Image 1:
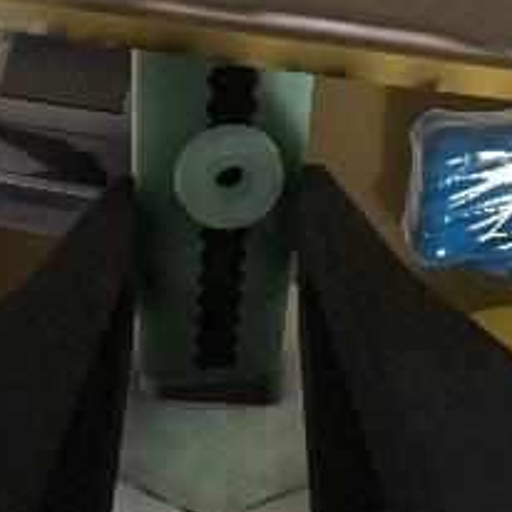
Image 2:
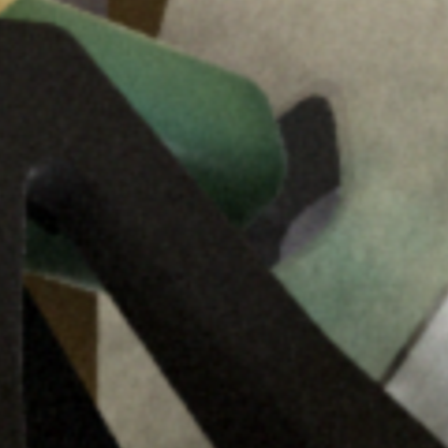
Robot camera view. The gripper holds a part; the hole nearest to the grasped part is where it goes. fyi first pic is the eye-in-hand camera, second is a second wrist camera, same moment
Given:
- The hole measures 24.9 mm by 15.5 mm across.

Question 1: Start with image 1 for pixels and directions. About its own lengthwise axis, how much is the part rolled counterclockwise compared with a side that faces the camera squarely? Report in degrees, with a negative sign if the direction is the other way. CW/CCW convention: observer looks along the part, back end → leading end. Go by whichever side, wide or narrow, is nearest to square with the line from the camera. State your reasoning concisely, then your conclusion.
Across its leading end, its midline runs from [142, 369] to [265, 359]
Square to the camera, that would run from [142, 361] to [267, 368]
So it's rolled about 13° counterclockwise
Answer: +13
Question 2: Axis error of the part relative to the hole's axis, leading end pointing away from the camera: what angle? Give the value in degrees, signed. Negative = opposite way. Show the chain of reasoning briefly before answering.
Leading end at [205, 365]
50 mm back along its center line: [221, 89]
If it were straight, that would be at [223, 89]
The difference has a component of 0.3 px toward the camera
At about 2.33 px/mm, that's 0.3 / 2.33 = 0.1 mm
Its back end leans asin(0.1 / 50) = 0° that way
Answer: 0
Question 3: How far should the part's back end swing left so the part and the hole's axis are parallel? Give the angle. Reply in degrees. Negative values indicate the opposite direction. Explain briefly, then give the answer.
Leading end at [205, 365]
50 mm back along its center line: [221, 89]
If it were straight, that would be at [223, 89]
The difference has a component of 2.8 px left
At about 7.04 px/mm, that's 2.8 / 7.04 = 0.4 mm
Its back end leans asin(0.4 / 50) = 0° that way
Answer: 0
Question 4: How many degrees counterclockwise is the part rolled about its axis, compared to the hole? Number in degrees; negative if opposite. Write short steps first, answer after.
Across its leading end, its midline runs from [142, 369] to [265, 359]
Matched to the hole, that would run from [142, 361] to [267, 367]
So it's rolled about 12° counterclockwise
Answer: +12
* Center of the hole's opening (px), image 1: [214, 376]
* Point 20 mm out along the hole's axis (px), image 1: [222, 280]
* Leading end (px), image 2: [227, 204]
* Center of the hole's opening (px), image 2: [254, 206]
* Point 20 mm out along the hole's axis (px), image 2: [80, 145]
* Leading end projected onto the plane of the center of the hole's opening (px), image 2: [243, 210]
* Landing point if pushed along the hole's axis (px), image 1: [204, 374]
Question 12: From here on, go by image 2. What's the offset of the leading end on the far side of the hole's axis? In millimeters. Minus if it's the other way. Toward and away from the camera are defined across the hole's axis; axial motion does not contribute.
+1.6
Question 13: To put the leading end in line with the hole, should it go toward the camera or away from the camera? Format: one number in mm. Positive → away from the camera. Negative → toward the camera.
-1.6
